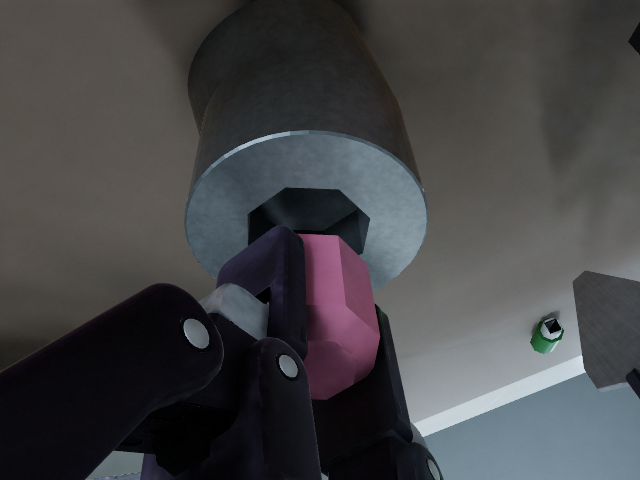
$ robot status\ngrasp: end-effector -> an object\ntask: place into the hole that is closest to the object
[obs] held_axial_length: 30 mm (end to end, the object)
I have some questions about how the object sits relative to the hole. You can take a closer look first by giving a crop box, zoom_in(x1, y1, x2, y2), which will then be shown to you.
zoom_in(100, 100, 450, 450)
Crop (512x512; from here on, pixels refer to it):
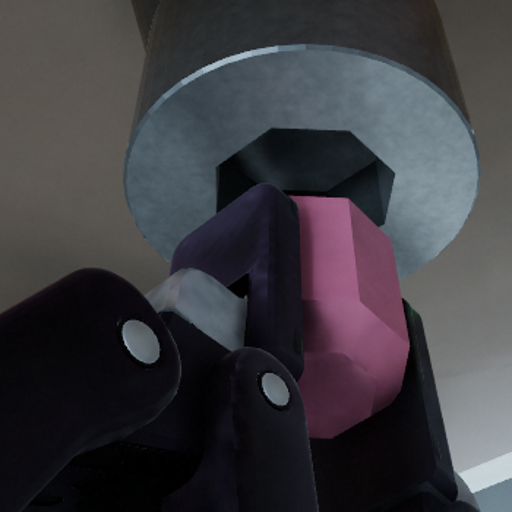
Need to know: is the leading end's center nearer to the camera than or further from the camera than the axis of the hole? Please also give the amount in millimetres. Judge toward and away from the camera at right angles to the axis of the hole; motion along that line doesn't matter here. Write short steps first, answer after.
Leading end at [306, 261], hole at [303, 196]
Gap along the axis ≈ 12.9 mm
Pushed straight in, it lands at [304, 208]
Its miss has a component of 12.2 px further from the camera
Scale that way ≈ 3.84 px/mm
Offset = 12.2 / 3.84 = 3.2 mm
Final answer: 3.2 mm further
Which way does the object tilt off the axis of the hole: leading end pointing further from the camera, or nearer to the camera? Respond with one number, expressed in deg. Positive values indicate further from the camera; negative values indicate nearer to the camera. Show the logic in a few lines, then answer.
Leading end at [306, 261]
30 mm back along its center line: [311, 397]
If it were straight, that would be at [313, 418]
The difference has a component of 18.5 px nearer to the camera
At about 3.59 px/mm, that's 18.5 / 3.59 = 5.2 mm
Its tail end leans asin(5.2 / 30) = 10° that way, so its leading end points further from the camera
Final answer: 10
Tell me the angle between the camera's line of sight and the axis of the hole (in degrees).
45
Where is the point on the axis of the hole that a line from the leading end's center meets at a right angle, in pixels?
[306, 249]
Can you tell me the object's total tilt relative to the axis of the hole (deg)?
10
